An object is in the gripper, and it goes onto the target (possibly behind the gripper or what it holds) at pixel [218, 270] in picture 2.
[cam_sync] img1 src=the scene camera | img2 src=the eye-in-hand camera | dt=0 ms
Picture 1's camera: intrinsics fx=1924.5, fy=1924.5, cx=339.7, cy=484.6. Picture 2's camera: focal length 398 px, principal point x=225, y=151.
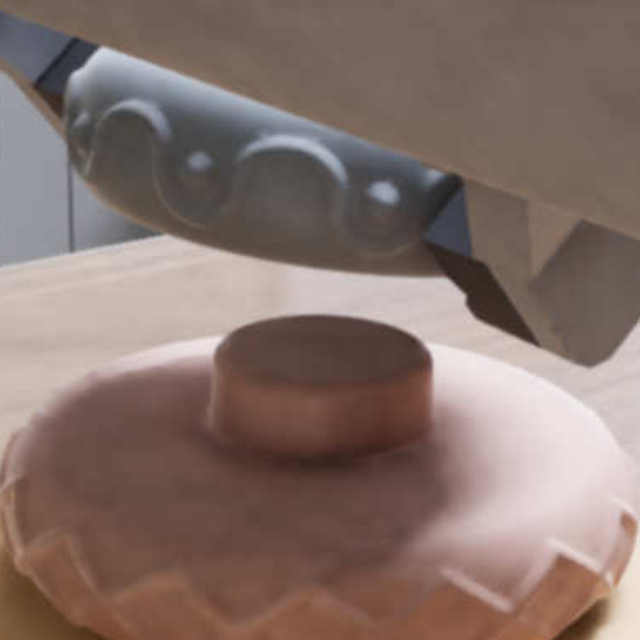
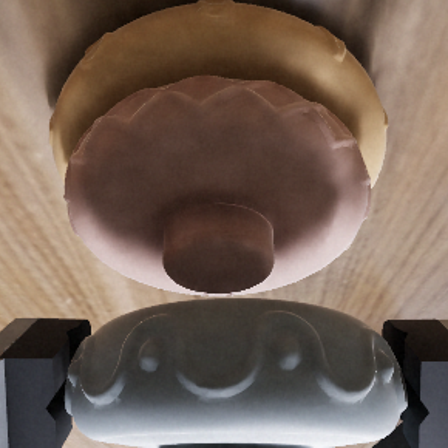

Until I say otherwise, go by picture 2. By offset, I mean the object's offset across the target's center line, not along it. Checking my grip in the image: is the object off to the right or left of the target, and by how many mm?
Right, 3 mm
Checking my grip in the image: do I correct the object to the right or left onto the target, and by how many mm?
Left, 3 mm
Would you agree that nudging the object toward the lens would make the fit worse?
No
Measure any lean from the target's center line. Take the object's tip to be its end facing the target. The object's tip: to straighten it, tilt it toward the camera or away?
Away, by 7°.
